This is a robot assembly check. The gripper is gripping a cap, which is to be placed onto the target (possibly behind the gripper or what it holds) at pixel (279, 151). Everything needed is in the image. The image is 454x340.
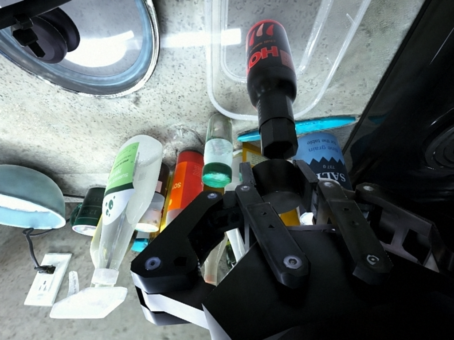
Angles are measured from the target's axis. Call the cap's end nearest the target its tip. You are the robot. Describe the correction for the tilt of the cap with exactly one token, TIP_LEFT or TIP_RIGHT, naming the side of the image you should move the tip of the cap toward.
TIP_RIGHT
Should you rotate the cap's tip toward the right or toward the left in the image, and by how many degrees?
Toward the right, 5°
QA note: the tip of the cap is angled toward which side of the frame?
Left
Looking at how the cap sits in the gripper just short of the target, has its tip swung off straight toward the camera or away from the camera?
Its tip has swung 4° away from the camera.
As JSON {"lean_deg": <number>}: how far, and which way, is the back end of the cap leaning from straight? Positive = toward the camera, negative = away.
{"lean_deg": 4}
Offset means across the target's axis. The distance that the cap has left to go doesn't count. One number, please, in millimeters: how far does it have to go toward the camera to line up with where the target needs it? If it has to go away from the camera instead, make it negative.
-2 mm
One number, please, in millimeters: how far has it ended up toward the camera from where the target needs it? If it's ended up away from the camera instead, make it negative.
+2 mm
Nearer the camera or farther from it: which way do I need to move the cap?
Farther from it.
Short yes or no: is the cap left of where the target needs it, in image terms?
Yes
